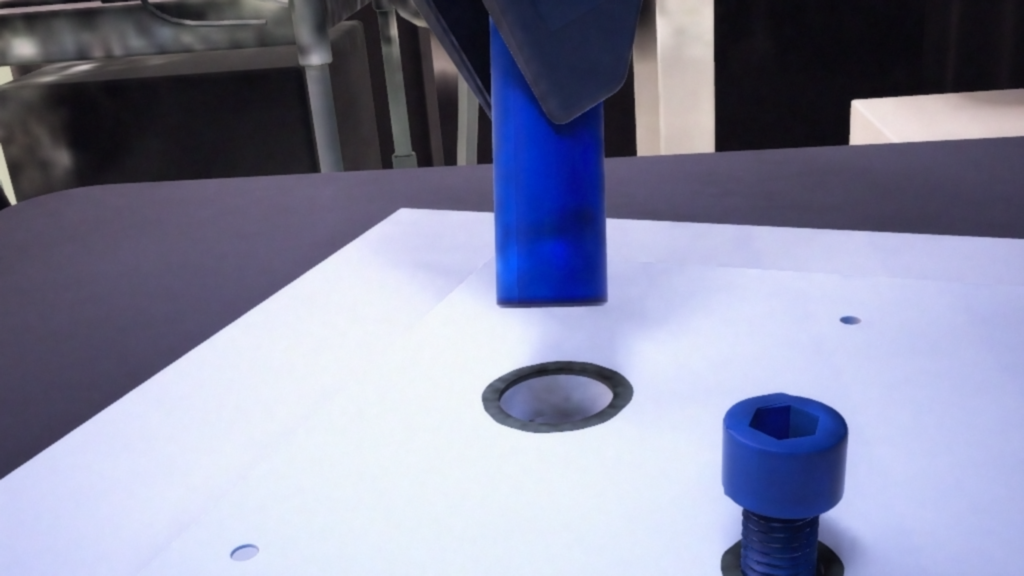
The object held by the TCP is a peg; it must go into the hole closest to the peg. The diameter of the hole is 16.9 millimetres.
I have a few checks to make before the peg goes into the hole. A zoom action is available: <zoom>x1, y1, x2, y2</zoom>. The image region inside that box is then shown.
<zoom>430, 60, 930, 560</zoom>
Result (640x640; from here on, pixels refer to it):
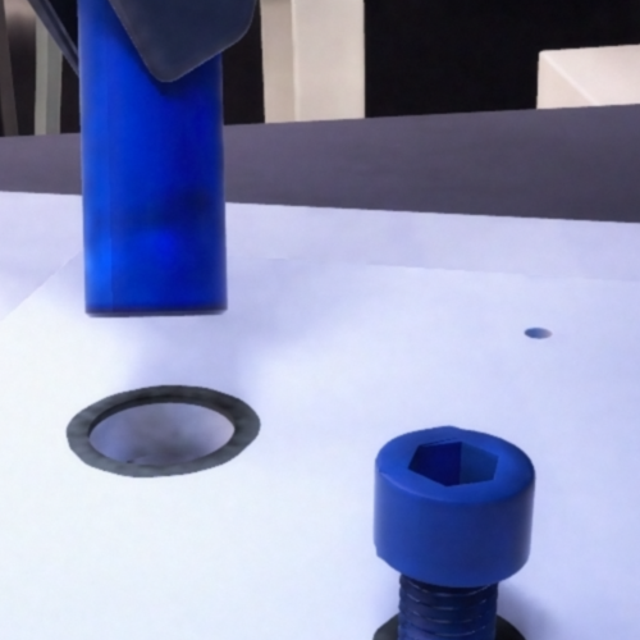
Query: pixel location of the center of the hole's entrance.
(161, 428)
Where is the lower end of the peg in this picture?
(156, 316)
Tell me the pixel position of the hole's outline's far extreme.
(158, 395)
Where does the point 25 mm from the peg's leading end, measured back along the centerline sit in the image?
(151, 92)
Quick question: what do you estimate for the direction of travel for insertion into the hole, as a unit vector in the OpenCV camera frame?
[0.08, 0.92, 0.38]
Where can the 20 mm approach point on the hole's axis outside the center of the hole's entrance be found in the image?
(149, 267)
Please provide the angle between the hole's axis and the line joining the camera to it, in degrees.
62°
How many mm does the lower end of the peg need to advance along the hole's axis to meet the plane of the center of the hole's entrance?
14 mm
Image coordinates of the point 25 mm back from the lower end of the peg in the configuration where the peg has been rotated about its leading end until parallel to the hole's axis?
(140, 97)
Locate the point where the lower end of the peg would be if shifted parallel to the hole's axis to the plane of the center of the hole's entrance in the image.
(164, 428)
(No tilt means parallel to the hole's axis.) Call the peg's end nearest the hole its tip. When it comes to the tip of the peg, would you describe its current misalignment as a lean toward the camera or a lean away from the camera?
Toward
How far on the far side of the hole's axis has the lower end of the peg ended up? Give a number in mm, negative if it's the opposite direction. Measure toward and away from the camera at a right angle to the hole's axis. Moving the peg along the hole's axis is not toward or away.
0
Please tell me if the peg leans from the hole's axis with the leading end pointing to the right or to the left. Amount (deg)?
left, 3°
